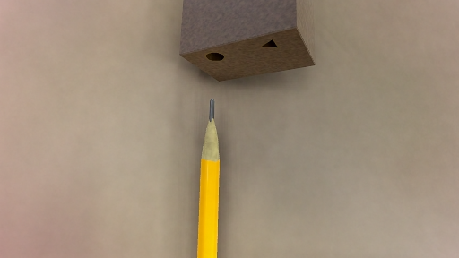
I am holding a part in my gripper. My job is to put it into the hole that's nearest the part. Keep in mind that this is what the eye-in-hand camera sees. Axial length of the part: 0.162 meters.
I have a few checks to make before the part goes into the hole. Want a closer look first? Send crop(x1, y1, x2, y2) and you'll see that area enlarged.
crop(140, 40, 270, 170)
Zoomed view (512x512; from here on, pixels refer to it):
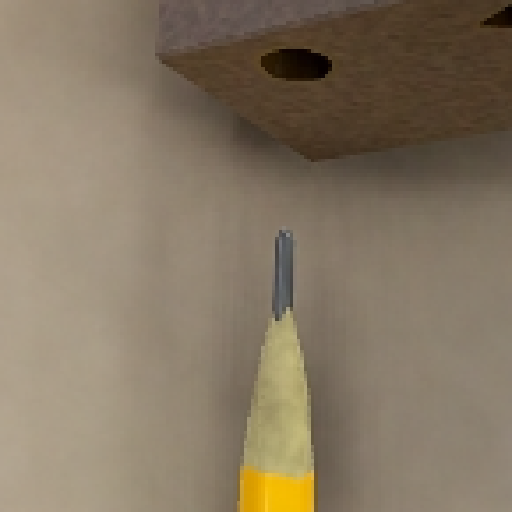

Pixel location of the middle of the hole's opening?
(296, 65)

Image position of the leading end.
(285, 229)

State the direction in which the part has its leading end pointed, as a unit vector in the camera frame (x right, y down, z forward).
[0.02, -0.98, 0.18]

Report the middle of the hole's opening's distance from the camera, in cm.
11.2 cm

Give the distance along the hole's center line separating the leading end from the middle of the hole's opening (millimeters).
15.1 mm

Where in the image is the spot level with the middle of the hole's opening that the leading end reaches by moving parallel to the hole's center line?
(291, 96)

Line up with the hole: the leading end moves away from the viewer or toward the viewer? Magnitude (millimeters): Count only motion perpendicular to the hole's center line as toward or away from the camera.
Toward, 7.7 mm

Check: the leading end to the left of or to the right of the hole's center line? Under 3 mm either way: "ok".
ok

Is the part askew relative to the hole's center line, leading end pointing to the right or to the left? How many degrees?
Left, 1°
